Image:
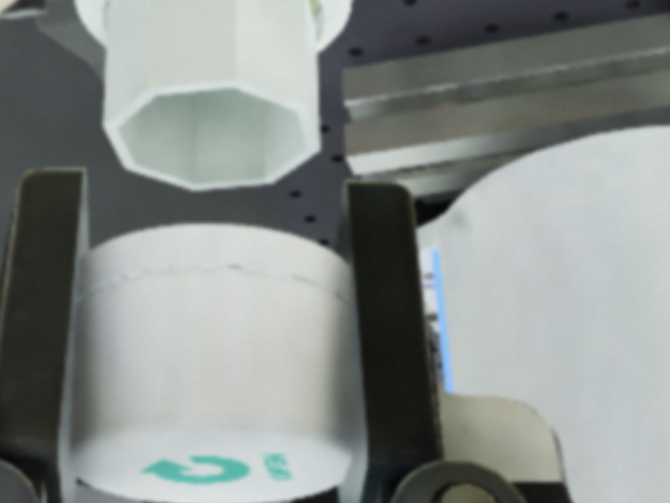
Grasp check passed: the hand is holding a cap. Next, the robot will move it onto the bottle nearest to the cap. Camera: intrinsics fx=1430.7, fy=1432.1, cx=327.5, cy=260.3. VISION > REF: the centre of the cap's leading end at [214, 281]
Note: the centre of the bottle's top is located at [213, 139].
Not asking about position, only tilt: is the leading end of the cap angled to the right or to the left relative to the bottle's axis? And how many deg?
1° right

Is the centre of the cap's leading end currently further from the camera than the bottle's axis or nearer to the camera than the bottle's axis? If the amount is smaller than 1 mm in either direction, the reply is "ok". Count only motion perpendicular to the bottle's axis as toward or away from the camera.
Nearer
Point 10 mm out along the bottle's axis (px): [213, 218]
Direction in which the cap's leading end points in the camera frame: [-0.02, -0.91, 0.41]
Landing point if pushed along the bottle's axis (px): [214, 128]
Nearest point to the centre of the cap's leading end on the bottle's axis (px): [213, 291]
